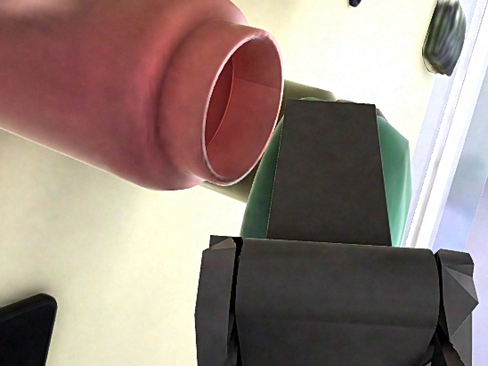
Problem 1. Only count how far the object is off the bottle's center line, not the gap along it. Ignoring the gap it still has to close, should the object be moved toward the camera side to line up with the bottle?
No
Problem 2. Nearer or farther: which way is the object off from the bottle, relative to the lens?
Nearer
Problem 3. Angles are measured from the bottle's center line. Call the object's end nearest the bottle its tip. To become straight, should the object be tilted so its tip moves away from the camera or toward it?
It should be tilted so its tip moves away from the camera.
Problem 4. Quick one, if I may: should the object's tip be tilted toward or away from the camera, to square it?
Away
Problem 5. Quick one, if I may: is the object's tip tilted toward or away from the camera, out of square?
Toward
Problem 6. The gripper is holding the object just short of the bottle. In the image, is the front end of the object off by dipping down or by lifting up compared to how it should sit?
down
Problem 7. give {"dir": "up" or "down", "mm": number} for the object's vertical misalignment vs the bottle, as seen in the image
{"dir": "down", "mm": 27}
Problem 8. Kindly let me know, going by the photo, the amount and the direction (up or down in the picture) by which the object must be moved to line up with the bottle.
Up, 27 mm
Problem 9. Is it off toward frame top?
No
